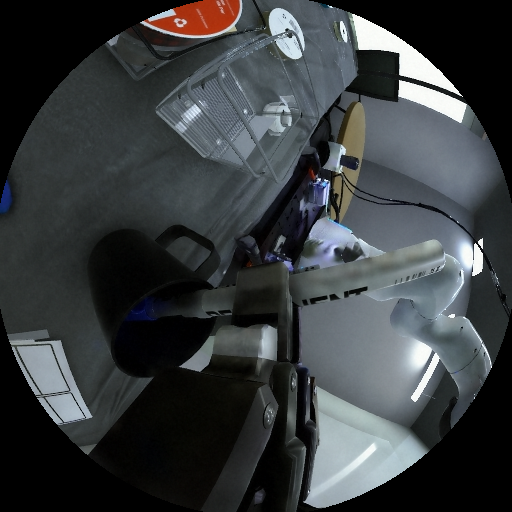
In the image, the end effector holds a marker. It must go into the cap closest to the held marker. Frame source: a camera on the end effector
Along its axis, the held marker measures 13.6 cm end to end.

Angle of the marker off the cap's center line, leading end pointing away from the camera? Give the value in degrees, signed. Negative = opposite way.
+11
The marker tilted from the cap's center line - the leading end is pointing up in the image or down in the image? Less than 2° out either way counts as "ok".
ok
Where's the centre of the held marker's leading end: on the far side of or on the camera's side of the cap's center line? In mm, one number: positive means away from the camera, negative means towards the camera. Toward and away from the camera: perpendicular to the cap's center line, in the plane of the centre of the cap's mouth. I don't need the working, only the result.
+5.6
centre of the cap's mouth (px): (137, 300)
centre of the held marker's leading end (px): (177, 306)
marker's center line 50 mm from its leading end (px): (252, 297)
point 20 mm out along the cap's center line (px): (157, 299)
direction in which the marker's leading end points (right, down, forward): [-0.90, 0.22, 0.37]
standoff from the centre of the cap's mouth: 31.5 mm
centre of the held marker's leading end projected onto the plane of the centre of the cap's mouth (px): (143, 307)
